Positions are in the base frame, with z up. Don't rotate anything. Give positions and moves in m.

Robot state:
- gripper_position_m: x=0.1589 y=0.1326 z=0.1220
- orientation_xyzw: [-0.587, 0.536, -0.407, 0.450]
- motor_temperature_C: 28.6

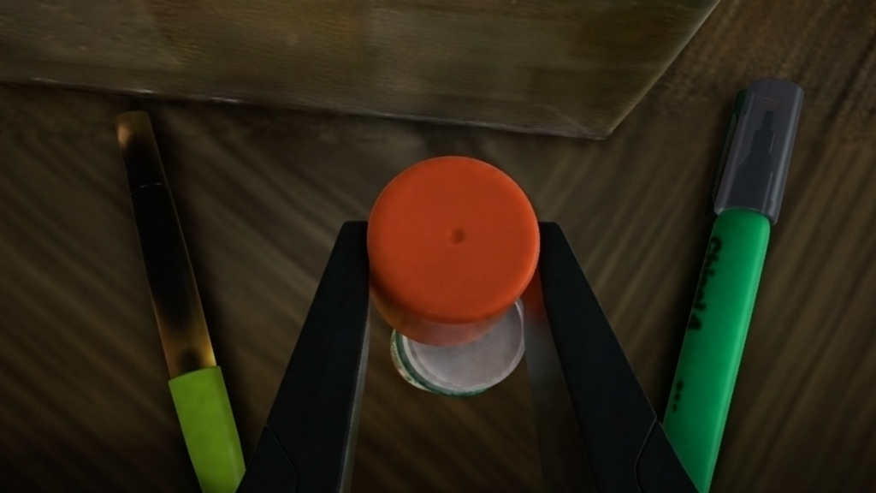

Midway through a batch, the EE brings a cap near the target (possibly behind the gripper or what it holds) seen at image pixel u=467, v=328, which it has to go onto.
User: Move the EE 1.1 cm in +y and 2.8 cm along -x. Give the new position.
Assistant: x=0.1309 y=0.1436 z=0.1220
